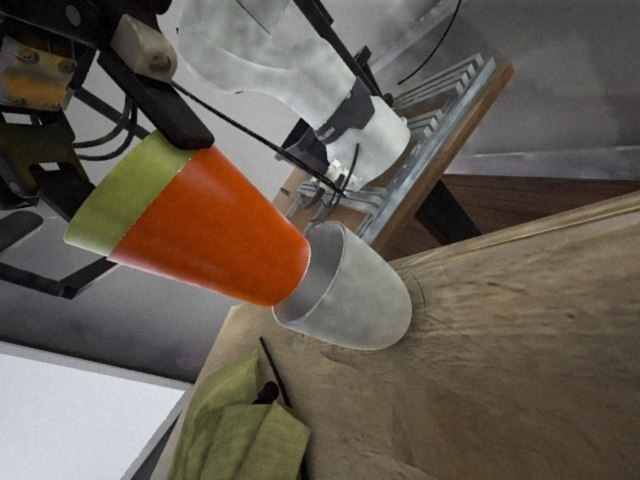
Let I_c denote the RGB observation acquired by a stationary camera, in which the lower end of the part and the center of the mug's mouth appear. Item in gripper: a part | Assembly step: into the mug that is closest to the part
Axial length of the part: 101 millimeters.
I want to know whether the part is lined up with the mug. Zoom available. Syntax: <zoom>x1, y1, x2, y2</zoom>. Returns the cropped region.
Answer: <zoom>80, 140, 380, 440</zoom>
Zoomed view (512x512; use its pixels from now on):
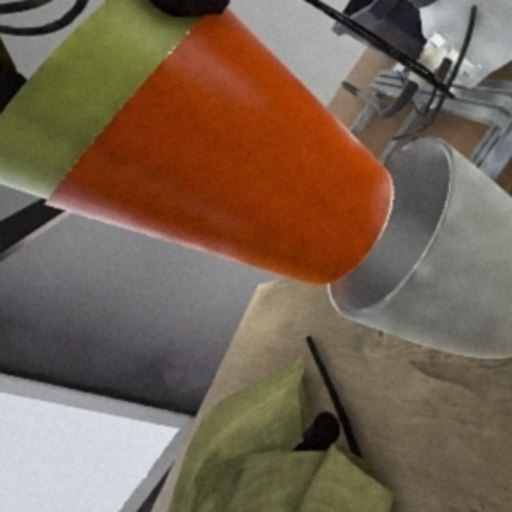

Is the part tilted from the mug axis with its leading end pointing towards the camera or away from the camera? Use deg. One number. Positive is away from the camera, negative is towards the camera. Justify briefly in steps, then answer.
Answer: If it were straight, the part would be seen about 69° from end-on
It's seen about 59° from end-on
Its back end leans 69 - 59 = 10° towards the camera, so its leading end points away from the camera
Final answer: +10

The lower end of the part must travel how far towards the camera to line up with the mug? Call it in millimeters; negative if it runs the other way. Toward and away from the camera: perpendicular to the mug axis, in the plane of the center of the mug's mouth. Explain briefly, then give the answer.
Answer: Leading end at (346, 221), mug at (383, 217)
Gap along the axis ≈ 16.6 mm
Pushed straight in, it lands at (375, 237)
Its miss has a component of 2.0 px towards the camera
Scale that way ≈ 0.93 px/mm
Offset = 2.0 / 0.93 = 2.2 mm
Final answer: -2.2

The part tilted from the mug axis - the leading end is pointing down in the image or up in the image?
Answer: Down
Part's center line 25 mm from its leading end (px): (301, 193)
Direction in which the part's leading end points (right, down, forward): [0.63, 0.54, 0.56]
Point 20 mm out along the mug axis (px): (349, 198)
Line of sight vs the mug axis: 64 degrees
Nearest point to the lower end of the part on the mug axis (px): (355, 201)
